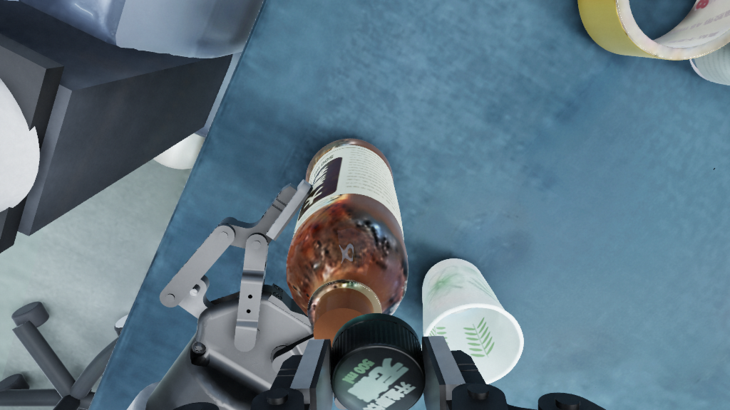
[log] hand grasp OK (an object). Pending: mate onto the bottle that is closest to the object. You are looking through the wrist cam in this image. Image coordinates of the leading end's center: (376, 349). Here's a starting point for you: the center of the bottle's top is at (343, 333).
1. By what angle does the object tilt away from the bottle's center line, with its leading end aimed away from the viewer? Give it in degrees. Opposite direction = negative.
1
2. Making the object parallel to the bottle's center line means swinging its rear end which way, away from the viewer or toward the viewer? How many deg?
away, 1°
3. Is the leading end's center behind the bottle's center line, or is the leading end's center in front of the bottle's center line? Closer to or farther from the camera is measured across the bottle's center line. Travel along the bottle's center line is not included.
in front
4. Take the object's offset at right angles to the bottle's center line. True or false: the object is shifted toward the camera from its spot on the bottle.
True
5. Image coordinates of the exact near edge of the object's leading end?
(378, 312)
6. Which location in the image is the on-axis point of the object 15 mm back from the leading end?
(377, 381)
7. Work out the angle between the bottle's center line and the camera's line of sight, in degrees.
38°
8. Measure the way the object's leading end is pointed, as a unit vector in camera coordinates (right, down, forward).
[0.01, -0.36, 0.93]
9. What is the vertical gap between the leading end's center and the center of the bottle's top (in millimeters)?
26.8 mm
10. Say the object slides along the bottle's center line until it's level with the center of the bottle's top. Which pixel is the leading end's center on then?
(376, 305)
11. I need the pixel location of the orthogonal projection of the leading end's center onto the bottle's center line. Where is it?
(338, 381)
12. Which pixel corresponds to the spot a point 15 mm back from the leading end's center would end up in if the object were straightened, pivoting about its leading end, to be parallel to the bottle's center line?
(376, 381)
